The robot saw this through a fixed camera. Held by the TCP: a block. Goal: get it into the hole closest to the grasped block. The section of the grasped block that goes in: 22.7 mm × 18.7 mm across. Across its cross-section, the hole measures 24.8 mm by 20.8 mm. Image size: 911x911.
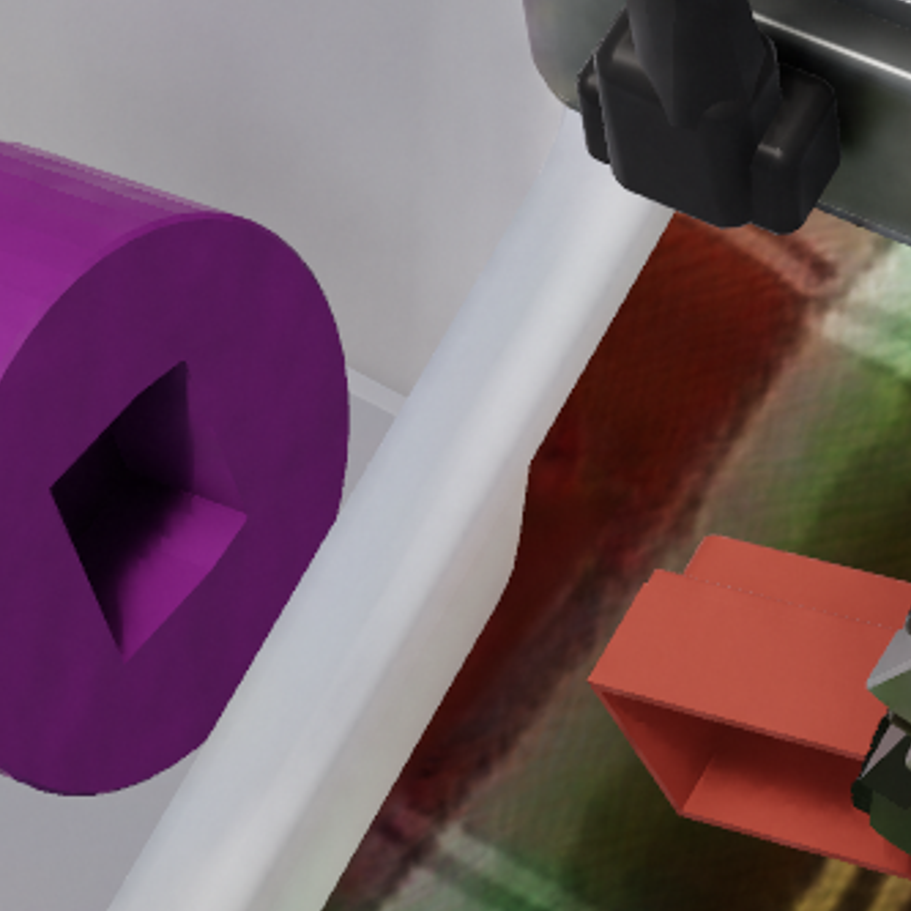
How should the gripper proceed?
Swing the block's back end 5 degrees toward the bottom of the picture, pivoting on its leading end. Twist it 11 degrees clockwise, as seen from its back end. Shift the block 3 mm toward the bottom of the picture and 1 mm to the near side. Then push it straight in.
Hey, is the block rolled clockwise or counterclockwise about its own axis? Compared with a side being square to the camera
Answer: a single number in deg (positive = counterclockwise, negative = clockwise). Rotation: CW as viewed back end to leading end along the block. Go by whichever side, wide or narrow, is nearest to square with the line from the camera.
-26
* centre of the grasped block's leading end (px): [680, 667]
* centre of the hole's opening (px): [152, 507]
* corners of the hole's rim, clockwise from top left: [180, 349], [252, 525], [124, 664], [49, 488]
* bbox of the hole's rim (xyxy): [49, 349, 252, 664]
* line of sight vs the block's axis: 56 degrees
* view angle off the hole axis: 51 degrees
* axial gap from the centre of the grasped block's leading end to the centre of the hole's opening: 64 mm
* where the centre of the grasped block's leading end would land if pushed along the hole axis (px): [171, 479]
